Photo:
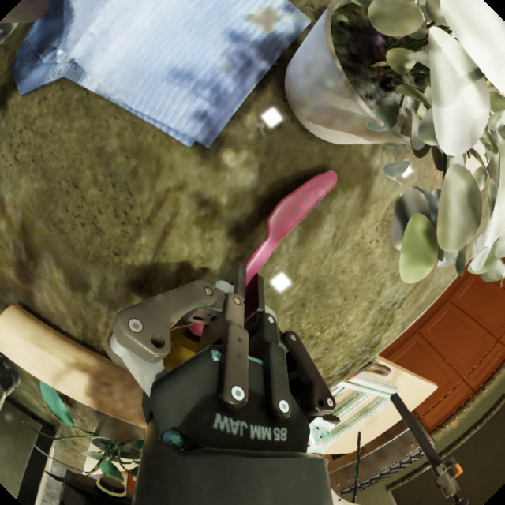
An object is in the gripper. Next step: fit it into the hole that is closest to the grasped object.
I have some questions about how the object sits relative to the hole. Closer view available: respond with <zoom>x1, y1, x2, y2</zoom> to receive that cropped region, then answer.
<zoom>140, 280, 240, 380</zoom>
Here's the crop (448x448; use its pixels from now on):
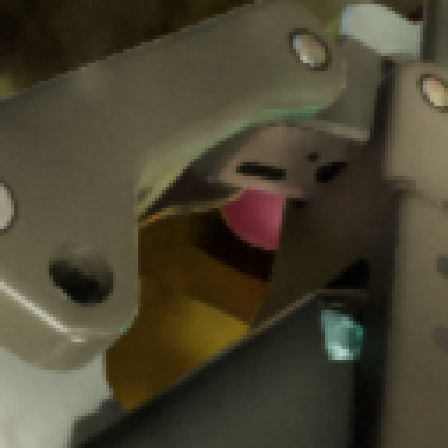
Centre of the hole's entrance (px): (237, 249)
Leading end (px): (245, 241)
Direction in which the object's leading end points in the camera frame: [-0.63, 0.77, -0.02]
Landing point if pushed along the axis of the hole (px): (239, 248)
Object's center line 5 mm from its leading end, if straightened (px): (259, 223)

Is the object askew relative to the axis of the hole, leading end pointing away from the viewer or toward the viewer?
Toward

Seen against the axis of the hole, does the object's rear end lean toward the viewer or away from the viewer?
Away
